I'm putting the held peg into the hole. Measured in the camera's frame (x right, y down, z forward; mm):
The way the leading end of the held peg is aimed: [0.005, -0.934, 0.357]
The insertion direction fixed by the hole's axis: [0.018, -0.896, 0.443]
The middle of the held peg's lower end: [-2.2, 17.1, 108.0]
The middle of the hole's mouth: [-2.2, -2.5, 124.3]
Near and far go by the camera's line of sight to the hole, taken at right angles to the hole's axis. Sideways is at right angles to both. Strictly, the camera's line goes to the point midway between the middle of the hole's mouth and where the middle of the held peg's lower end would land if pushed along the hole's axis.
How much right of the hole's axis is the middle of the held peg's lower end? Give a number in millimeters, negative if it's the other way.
+0.2
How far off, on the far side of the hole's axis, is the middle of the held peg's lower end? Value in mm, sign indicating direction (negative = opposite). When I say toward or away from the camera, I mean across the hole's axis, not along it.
-5.9
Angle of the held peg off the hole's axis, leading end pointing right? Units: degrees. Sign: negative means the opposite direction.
-1
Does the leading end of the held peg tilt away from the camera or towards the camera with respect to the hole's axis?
Towards
